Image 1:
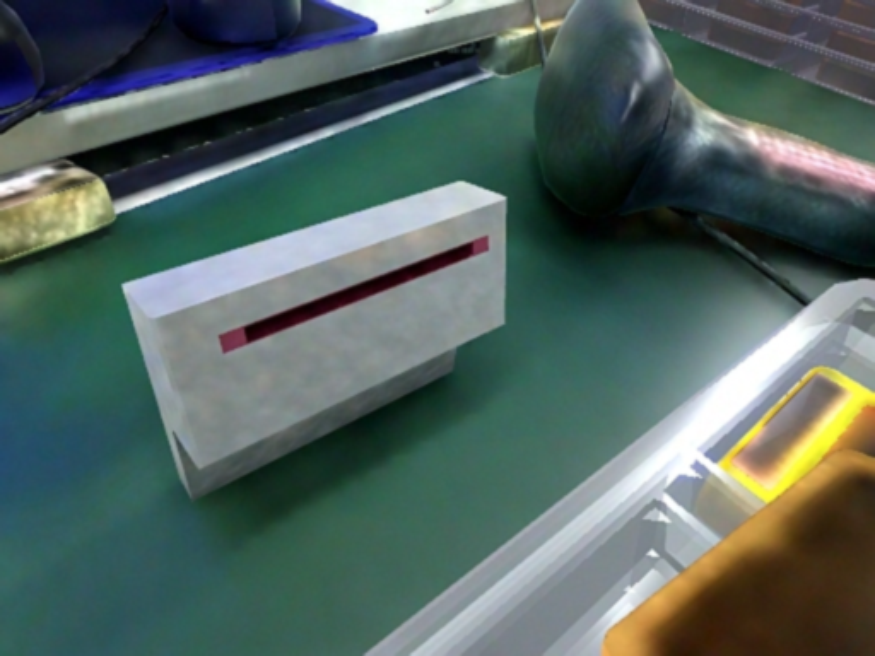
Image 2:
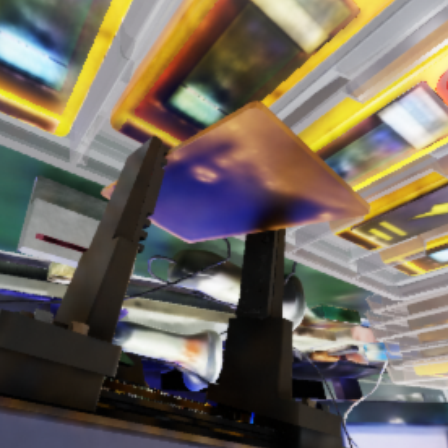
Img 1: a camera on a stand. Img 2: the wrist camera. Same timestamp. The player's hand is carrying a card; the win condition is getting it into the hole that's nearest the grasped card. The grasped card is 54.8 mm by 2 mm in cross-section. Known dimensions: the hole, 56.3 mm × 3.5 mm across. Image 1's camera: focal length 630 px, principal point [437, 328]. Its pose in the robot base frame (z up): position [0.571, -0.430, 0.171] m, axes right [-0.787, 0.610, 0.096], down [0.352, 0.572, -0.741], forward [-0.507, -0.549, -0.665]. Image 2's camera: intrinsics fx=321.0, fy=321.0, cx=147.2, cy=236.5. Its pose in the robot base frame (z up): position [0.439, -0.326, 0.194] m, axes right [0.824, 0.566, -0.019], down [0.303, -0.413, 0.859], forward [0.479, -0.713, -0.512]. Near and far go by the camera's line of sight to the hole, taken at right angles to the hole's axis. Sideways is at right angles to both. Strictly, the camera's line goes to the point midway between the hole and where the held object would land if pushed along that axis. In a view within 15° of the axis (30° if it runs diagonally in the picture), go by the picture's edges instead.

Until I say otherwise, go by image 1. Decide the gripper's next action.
Tilt the card's tail end 4° down in the image and 4° farther from the camera, pivoting on its leading end. Twist it 7° counterclockwise, as seen from its tail end. Move the card 0.07 cm up in the image. Then push it straight in.
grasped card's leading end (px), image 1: [741, 530]
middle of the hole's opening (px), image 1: [371, 287]
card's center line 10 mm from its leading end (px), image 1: [829, 579]
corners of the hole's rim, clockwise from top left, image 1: [243, 327], [472, 241], [473, 255], [247, 343]
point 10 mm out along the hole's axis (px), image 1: [398, 304]
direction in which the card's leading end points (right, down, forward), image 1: [-0.61, -0.31, 0.73]
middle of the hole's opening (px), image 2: [82, 249]
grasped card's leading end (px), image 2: [147, 218]
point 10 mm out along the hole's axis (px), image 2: [88, 247]
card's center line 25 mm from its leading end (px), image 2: [179, 209]
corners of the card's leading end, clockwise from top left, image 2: [101, 190], [189, 239], [188, 243], [99, 194]
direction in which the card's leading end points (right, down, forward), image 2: [-0.53, 0.12, 0.84]
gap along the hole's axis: 8.25 cm
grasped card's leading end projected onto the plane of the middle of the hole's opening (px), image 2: [83, 248]
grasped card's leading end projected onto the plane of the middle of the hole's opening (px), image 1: [370, 290]
